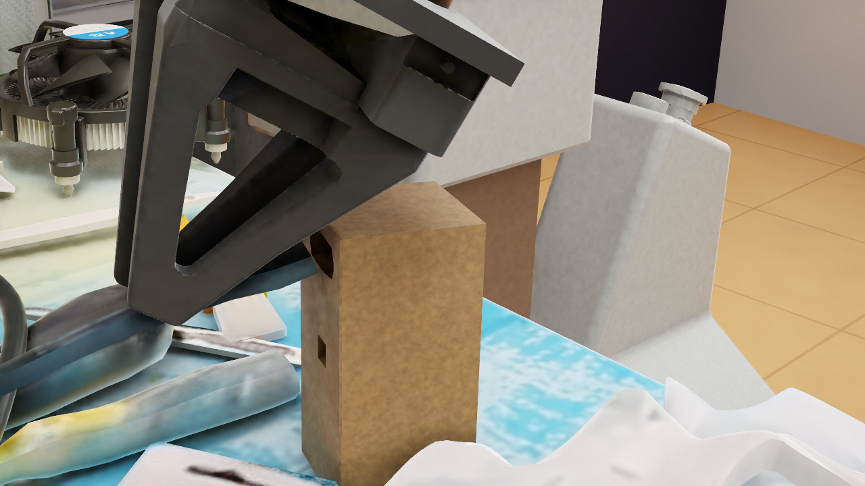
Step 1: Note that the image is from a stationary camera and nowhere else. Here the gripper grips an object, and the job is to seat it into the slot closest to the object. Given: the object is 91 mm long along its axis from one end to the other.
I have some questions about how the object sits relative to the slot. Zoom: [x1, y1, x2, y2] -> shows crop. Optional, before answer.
[50, 70, 400, 420]
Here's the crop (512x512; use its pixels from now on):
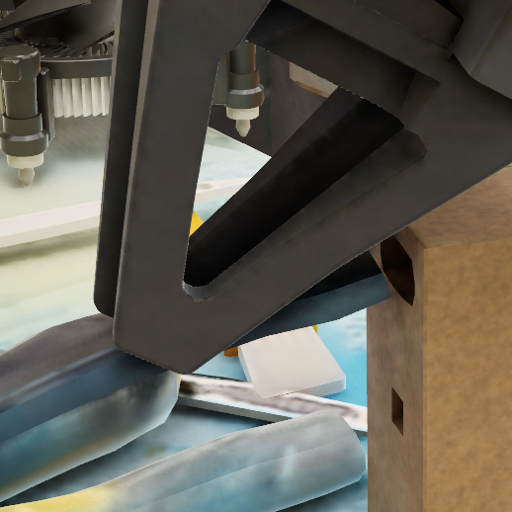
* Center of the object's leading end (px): (379, 269)
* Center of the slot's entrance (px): (397, 265)
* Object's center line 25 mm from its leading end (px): (245, 325)
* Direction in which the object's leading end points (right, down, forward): [0.91, -0.39, 0.13]
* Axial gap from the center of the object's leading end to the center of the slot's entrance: 3.5 mm
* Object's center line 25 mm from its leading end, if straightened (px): (238, 285)
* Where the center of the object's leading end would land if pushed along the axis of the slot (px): (397, 267)
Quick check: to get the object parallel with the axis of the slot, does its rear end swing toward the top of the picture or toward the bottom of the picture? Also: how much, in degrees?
16 deg up
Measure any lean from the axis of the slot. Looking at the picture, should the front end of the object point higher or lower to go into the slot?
lower
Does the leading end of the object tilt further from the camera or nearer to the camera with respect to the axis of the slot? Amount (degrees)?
13 deg nearer
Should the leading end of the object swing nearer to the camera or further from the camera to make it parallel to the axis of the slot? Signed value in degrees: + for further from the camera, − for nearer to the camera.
13
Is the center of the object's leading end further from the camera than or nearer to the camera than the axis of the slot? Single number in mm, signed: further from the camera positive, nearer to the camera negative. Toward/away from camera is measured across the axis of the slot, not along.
-0.4
